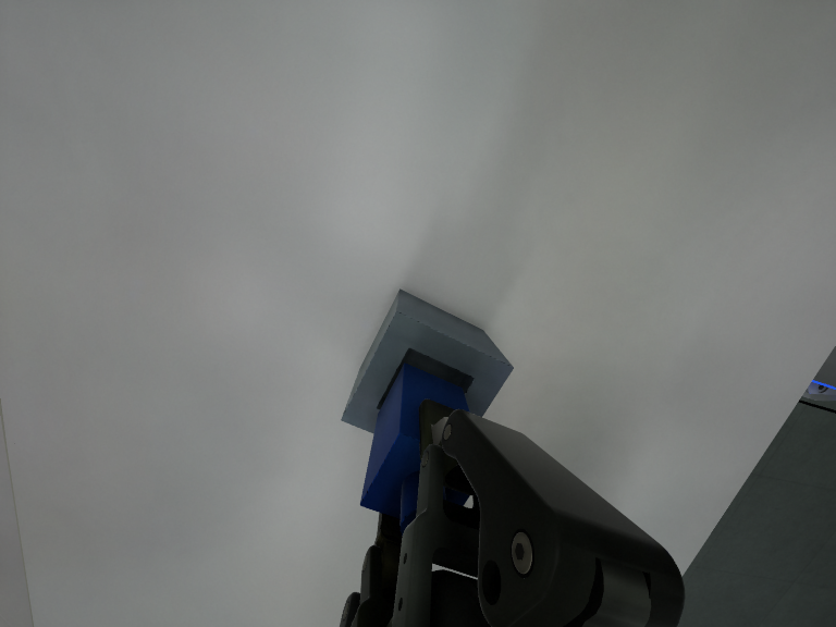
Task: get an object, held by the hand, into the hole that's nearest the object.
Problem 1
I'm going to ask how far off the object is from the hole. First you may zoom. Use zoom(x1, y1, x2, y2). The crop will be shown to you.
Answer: zoom(370, 290, 570, 490)
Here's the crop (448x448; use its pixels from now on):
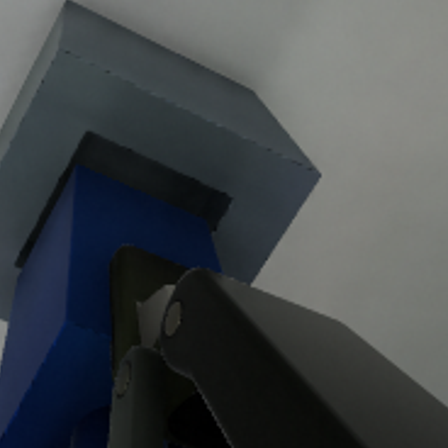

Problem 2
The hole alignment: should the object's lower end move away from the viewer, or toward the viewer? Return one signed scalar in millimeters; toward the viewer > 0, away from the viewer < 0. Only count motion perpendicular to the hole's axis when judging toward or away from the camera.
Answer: 5

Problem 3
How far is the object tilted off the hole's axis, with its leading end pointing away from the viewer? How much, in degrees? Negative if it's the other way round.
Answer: 0

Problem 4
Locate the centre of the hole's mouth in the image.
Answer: (123, 232)

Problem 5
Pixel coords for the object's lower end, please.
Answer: (110, 249)

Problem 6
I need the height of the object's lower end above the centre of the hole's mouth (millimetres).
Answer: 1

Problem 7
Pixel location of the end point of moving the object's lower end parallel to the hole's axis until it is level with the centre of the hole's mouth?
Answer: (110, 248)
